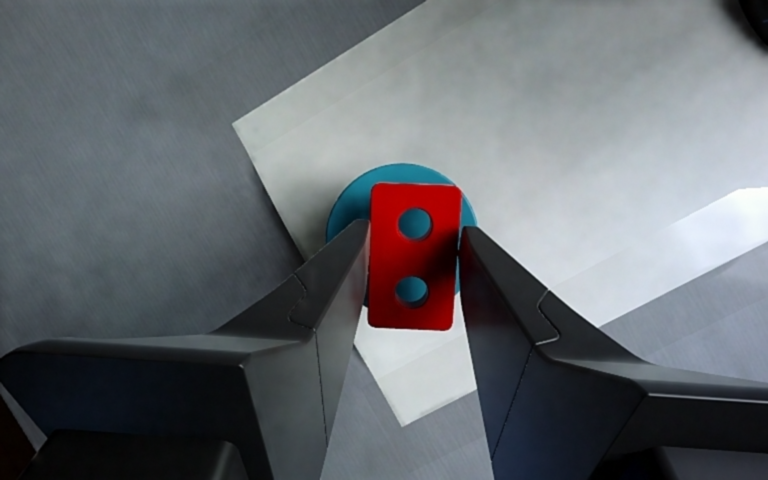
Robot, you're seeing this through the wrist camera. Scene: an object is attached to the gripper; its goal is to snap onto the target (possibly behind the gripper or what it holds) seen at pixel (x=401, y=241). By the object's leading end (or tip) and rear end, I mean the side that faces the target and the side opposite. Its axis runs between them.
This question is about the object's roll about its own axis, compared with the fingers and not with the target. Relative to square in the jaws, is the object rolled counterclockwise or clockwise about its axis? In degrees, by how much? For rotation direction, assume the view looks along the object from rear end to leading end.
counterclockwise, 1°

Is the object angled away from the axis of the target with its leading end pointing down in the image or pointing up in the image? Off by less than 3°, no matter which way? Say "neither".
up

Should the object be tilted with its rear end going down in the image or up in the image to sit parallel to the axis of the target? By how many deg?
up, 6°

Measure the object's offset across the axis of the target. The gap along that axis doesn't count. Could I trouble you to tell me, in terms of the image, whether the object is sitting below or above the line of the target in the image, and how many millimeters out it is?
Below, 3 mm

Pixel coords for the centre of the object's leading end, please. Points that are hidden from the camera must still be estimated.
(412, 254)

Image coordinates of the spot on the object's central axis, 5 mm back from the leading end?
(412, 258)

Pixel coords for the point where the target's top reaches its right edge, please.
(480, 241)

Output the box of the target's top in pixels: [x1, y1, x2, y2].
[325, 162, 479, 317]

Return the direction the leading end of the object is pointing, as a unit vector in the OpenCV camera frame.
[0.03, -0.19, 0.98]

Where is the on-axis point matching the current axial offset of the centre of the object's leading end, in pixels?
(400, 244)
